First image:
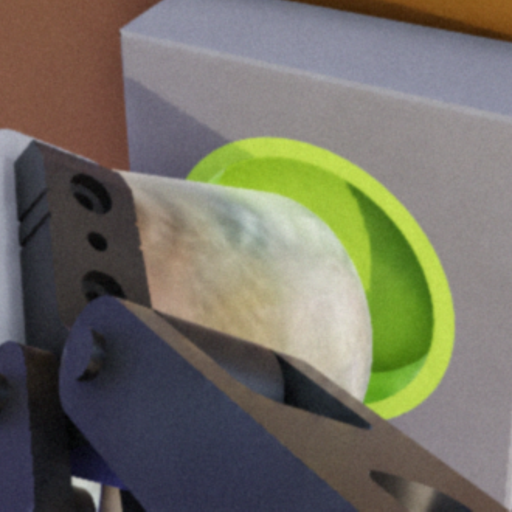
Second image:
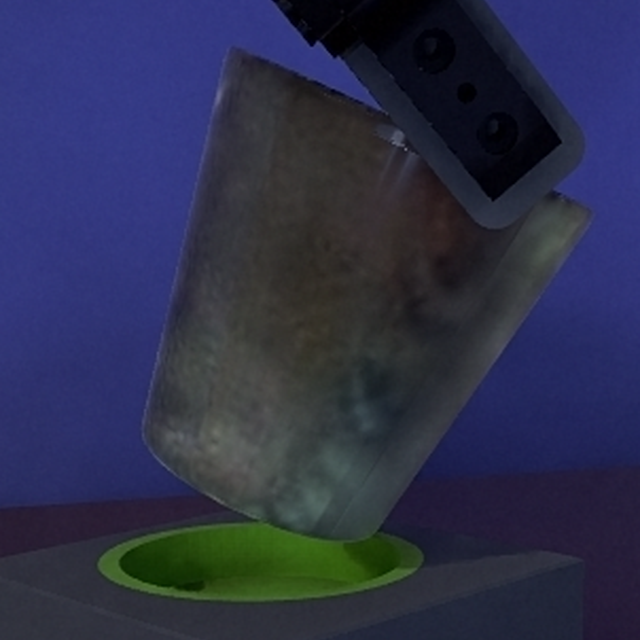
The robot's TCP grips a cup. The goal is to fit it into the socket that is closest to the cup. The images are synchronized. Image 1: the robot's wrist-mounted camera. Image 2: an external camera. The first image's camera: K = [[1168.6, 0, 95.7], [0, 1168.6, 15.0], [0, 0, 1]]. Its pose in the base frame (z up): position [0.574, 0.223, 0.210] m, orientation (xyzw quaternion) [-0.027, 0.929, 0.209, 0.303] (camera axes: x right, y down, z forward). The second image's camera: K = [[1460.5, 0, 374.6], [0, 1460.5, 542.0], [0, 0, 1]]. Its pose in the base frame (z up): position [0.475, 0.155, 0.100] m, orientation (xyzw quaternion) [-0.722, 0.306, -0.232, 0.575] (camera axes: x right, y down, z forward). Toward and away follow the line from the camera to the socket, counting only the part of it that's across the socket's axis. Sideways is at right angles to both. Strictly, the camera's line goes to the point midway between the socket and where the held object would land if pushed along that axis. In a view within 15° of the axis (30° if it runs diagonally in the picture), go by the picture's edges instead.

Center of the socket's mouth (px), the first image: (303, 284)
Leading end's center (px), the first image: (273, 324)
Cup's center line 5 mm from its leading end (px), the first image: (256, 328)
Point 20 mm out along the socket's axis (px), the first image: (257, 339)
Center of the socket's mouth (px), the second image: (260, 557)
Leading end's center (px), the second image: (256, 484)
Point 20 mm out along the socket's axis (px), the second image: (257, 460)
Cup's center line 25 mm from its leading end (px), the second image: (305, 371)
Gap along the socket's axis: 15.4 mm
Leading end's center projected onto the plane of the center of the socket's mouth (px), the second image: (259, 558)
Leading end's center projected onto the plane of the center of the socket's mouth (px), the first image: (307, 282)
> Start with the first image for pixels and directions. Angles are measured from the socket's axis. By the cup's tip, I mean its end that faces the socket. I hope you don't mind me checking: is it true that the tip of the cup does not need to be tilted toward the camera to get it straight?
No
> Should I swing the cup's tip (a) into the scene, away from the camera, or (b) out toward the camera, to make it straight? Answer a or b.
b
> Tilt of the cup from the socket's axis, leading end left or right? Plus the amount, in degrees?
23 degrees right
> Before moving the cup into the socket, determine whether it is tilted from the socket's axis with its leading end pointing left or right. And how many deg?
23 degrees right
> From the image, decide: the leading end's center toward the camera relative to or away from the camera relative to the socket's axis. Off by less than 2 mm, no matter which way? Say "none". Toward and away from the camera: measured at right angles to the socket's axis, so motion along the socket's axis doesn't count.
none
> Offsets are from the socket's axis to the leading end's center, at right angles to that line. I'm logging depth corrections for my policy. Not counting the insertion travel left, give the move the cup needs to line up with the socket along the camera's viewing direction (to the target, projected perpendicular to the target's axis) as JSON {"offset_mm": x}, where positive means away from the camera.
{"offset_mm": 1.1}
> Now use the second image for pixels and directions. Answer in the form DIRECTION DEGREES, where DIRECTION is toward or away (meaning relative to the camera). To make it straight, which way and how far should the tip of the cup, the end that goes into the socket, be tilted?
toward 6
